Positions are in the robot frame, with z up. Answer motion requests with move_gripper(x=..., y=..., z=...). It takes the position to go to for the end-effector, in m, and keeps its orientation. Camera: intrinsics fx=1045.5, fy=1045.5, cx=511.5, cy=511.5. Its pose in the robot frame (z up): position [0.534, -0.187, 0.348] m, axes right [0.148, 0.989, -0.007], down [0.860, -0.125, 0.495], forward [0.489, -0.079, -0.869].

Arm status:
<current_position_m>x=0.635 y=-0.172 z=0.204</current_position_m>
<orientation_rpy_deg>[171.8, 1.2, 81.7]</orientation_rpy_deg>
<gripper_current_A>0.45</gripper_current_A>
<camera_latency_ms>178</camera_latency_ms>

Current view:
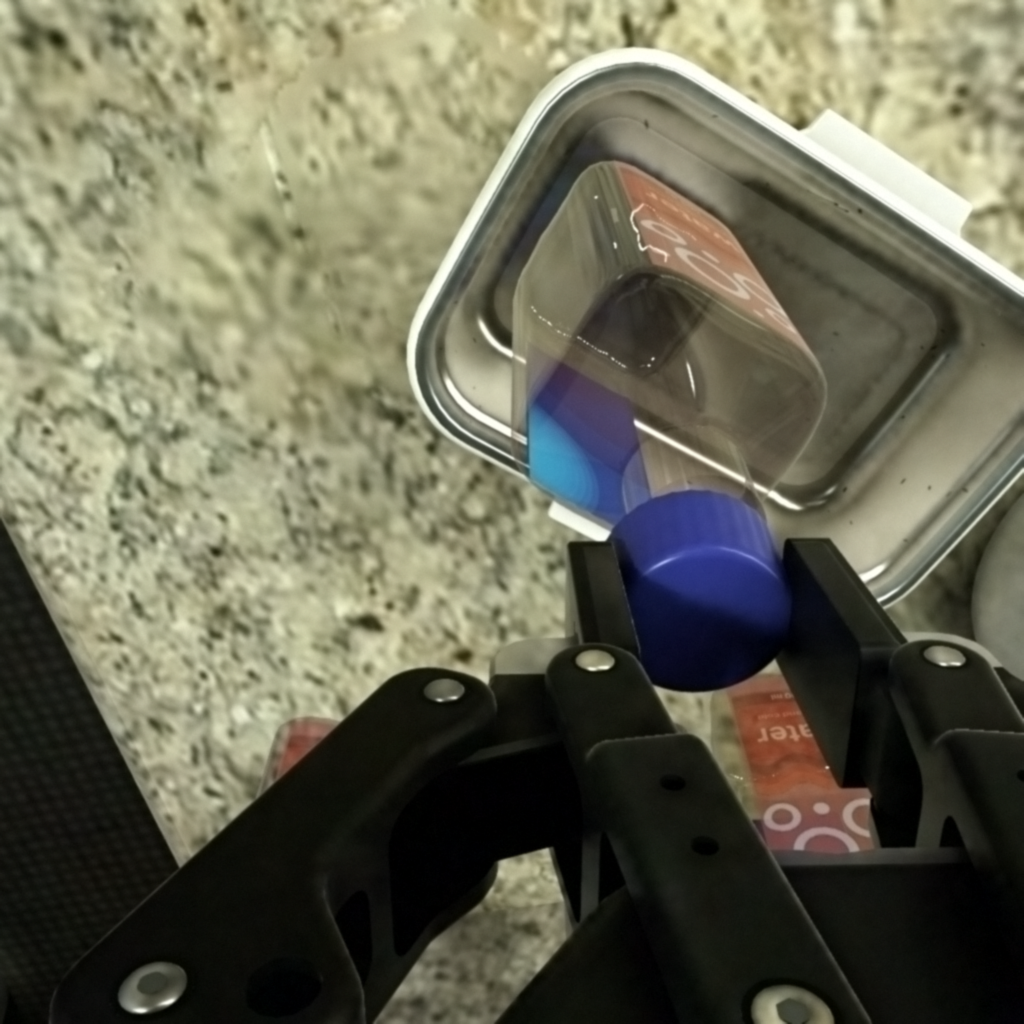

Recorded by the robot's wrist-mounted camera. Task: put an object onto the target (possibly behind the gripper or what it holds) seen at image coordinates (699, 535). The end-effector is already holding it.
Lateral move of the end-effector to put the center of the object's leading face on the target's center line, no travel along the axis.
move_gripper(x=0.640, y=-0.168, z=0.204)
